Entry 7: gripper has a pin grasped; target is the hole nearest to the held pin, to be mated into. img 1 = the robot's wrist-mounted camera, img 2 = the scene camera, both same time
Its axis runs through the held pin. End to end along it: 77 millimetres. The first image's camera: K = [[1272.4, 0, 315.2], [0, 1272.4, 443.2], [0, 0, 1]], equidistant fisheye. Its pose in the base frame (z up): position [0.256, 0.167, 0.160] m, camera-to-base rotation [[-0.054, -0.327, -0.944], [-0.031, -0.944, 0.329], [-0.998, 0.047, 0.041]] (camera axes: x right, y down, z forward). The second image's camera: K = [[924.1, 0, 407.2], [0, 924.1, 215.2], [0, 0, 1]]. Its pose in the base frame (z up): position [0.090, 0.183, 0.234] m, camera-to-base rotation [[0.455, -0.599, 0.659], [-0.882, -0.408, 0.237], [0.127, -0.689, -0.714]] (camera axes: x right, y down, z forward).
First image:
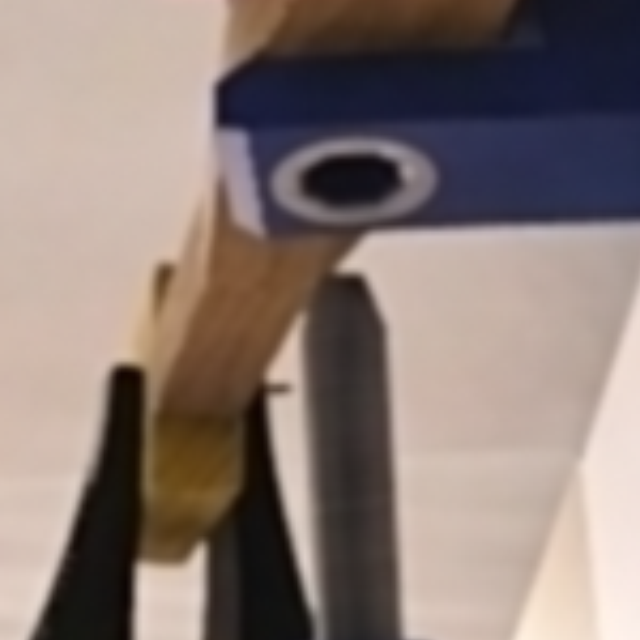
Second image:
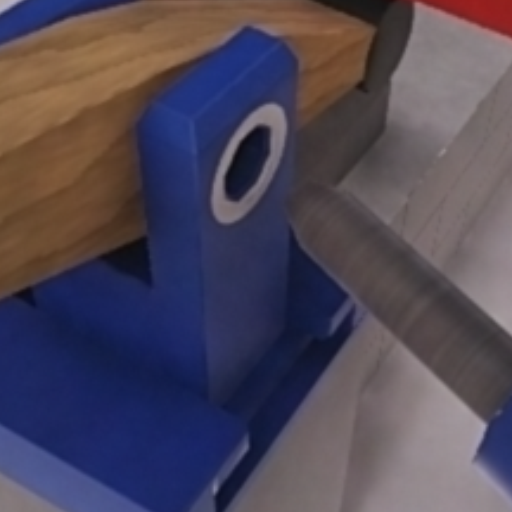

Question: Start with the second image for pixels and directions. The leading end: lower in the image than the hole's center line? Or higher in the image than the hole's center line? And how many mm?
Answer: Lower, 0.8 mm

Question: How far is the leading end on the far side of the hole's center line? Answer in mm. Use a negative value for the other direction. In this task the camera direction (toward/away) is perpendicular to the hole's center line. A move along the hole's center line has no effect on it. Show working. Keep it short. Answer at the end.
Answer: The second image: leading end at [298, 194], hole at [250, 163]
The first image: leading end at [340, 274], hole at [353, 182]
Let g be the gap along the axis, d the offset away from the second image's camera, and s the offset downward in the second image
s ≈ 0.8 mm
In the second image it looks 6.2 mm out along the axis: 0.92 g + 0.39 d = 6.2
In the first image it looks -1.7 mm across the axis (right is positive): 0.76 d + 0.65 s = -1.7
Solving: g = 8.0 mm, d = -2.9 mm
Answer: -2.9

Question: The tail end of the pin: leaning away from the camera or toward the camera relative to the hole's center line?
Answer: Toward

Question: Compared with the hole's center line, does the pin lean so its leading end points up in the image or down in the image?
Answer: Up

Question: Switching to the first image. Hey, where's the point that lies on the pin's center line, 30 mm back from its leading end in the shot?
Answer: [358, 606]

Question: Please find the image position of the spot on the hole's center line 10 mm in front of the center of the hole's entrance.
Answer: [360, 280]

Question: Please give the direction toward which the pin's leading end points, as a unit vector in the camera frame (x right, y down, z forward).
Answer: [-0.05, -1.00, 0.00]

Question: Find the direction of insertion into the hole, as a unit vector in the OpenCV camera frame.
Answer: [-0.04, -0.94, 0.33]

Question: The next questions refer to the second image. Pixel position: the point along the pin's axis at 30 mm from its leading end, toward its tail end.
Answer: [494, 375]

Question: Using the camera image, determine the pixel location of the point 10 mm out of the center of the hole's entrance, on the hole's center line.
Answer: [324, 199]

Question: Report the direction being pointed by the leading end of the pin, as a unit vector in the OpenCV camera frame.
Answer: [-0.68, -0.59, 0.44]

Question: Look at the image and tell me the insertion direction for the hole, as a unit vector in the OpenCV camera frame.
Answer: [-0.88, -0.42, 0.23]

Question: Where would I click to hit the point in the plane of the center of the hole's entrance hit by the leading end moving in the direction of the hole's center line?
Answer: [237, 165]

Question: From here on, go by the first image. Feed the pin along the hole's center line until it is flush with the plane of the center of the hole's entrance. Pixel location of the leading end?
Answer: [335, 197]
